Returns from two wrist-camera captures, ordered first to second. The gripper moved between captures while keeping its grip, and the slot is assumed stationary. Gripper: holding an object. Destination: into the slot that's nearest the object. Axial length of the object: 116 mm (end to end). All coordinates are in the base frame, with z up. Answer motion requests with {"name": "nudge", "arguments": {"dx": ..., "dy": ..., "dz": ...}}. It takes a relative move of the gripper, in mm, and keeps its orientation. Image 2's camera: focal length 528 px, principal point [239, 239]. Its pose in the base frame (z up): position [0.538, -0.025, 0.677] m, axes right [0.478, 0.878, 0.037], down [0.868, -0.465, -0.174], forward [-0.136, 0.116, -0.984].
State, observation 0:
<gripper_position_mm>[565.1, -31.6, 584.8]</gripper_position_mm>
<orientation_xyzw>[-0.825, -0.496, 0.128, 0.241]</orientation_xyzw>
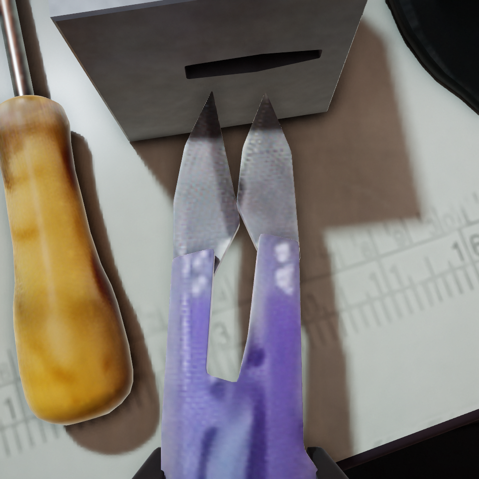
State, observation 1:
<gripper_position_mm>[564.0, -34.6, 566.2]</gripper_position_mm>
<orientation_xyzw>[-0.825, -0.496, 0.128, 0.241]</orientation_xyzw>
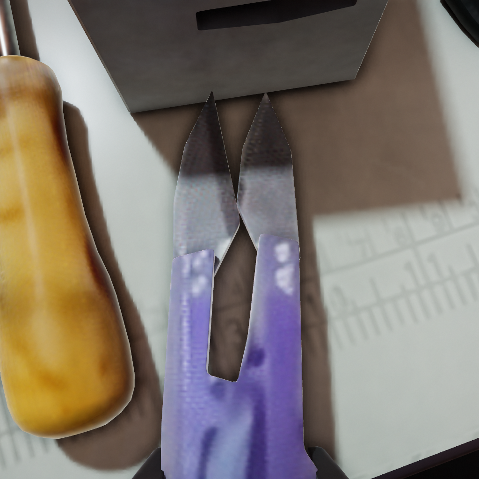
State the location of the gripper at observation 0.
[565.1, -31.6, 584.8]
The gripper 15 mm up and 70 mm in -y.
{"name": "nudge", "arguments": {"dx": 0.0, "dy": -70.0, "dz": 15.0}}
